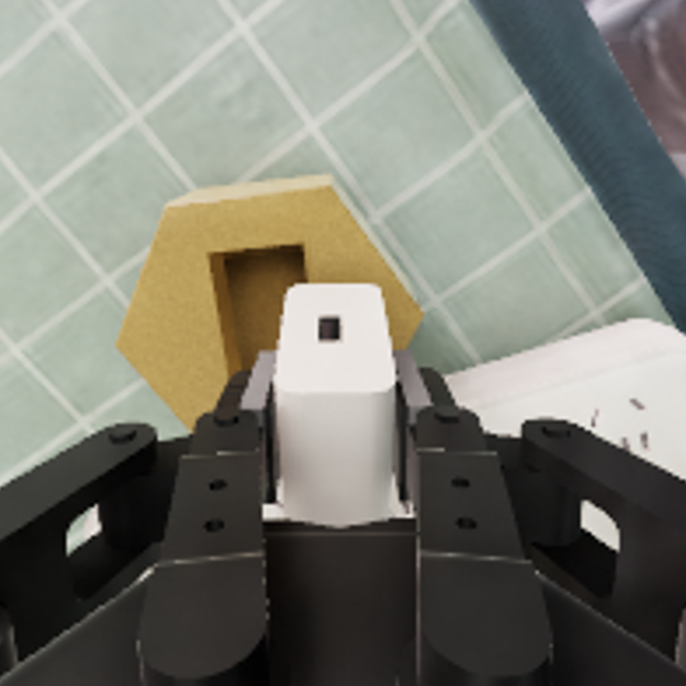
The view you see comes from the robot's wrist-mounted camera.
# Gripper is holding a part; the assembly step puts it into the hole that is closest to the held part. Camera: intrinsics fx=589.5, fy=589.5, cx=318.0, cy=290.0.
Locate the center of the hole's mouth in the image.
(267, 331)
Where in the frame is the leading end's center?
(334, 358)
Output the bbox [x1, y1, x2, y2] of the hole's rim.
[207, 242, 322, 412]
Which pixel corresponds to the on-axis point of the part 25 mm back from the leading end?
(335, 411)
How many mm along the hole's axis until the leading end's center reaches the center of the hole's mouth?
Can't tell exactly from this far: probably 0 to 16 mm. A closer look would settle it.
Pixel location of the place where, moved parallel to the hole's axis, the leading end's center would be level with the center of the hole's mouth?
(334, 350)
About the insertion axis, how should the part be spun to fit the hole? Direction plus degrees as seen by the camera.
CCW 5°
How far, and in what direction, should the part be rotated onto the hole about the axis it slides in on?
5 degrees counterclockwise
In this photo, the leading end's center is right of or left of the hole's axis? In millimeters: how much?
Right, 21.3 mm
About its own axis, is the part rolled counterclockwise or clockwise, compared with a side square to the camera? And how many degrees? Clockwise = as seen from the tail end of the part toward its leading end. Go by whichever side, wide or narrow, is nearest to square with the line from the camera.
0 degrees
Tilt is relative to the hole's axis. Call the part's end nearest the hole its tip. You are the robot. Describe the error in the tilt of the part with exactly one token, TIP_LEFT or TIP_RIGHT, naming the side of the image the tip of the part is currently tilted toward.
TIP_LEFT
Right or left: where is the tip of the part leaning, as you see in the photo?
left
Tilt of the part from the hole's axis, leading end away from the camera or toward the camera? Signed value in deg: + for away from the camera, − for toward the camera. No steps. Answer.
-11
